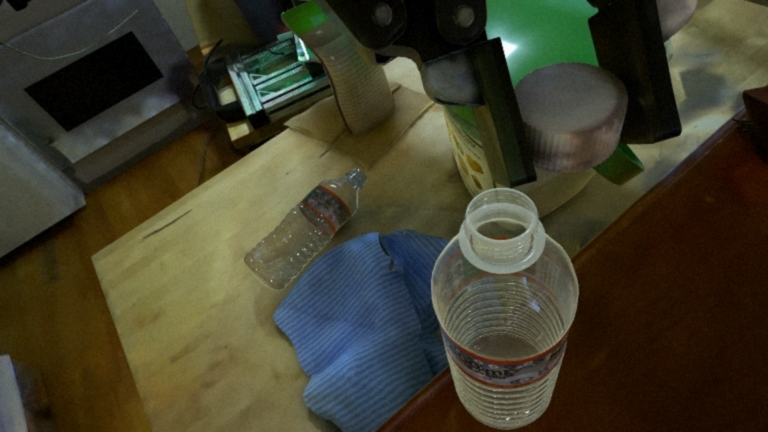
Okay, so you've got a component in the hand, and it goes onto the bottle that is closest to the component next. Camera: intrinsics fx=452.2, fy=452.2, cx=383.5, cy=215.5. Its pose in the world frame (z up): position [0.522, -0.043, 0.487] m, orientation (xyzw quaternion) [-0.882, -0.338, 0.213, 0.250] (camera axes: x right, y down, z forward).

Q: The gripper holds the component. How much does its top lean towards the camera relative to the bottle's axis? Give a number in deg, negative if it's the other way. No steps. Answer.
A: +1
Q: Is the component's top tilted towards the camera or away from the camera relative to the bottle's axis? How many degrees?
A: Towards, 1 degree
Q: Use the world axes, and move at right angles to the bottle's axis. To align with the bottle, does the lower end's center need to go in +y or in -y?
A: -y
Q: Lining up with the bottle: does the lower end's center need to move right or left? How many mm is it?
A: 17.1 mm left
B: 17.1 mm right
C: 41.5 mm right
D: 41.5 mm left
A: A
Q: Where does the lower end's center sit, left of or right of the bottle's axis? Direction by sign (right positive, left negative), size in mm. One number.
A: +17.1
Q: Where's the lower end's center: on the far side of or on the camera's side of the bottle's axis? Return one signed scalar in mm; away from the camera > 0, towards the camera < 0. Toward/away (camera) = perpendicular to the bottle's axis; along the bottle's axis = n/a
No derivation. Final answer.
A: +5.7
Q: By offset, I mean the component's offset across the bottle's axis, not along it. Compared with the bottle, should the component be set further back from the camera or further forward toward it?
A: Further forward
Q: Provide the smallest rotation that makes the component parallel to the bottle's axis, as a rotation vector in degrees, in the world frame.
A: [0, -1, 0]
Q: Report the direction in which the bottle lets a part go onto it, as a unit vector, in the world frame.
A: [0.00, 0.00, -1.00]
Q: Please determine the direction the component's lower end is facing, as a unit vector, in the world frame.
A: [-0.01, 0.01, -1.00]
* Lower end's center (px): x=561, y=134
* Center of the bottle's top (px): x=500, y=214
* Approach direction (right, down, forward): [0.21, 0.59, 0.78]
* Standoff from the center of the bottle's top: 34.0 mm
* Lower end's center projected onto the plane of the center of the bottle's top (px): x=552, y=204
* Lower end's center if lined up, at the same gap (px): x=500, y=147
